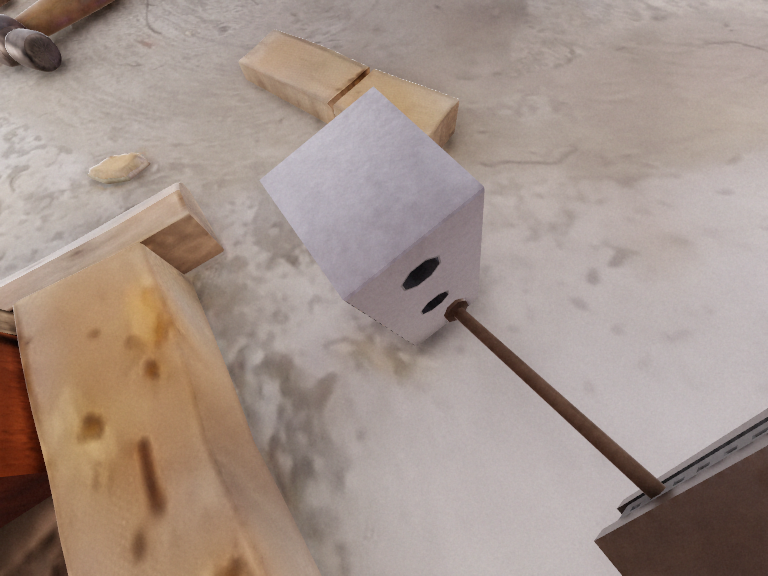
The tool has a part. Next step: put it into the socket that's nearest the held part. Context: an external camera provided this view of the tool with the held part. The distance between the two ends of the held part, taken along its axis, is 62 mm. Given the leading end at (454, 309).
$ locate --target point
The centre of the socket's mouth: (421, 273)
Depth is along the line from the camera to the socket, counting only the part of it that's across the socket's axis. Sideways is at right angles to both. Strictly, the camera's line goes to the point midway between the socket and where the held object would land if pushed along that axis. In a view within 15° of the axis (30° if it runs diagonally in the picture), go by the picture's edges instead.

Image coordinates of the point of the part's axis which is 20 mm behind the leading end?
(522, 370)

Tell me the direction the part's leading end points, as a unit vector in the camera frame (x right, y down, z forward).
[-0.53, -0.56, 0.63]

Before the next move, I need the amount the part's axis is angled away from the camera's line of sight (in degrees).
62.0°

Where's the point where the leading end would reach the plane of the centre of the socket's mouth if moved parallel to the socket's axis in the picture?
(423, 272)

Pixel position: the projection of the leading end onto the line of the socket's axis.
(452, 310)

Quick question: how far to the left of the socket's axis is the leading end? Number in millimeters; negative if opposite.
-0.6

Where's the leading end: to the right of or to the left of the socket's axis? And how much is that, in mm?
right, 0.6 mm

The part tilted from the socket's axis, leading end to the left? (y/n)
yes

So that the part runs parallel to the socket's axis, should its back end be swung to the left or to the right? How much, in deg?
left, 6.5°

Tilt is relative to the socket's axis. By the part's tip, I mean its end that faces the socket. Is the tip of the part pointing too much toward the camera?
No

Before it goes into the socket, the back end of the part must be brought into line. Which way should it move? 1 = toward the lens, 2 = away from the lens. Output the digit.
2
